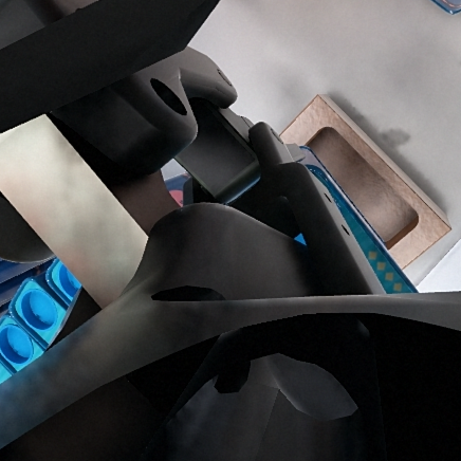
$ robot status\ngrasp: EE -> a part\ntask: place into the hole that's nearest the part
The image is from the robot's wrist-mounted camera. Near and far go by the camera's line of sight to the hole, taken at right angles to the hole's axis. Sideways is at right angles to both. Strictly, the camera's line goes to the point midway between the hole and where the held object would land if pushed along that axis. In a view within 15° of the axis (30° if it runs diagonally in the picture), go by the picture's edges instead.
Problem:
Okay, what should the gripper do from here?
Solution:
Swing the part's back end 12° left and 12° to the far side, pivoting on its leading end. Turn it 7° counterclockwise, as seen from its back end. Move the part 8 mm right and 13 mm to the near side. Then guide it straight in.
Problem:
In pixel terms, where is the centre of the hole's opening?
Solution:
(353, 190)
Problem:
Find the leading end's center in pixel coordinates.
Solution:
(324, 213)
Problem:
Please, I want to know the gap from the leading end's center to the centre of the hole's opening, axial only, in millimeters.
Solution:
27 mm
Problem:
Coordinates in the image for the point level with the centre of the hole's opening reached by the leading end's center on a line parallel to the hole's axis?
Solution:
(333, 200)
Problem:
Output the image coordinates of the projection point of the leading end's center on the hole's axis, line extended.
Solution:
(348, 202)
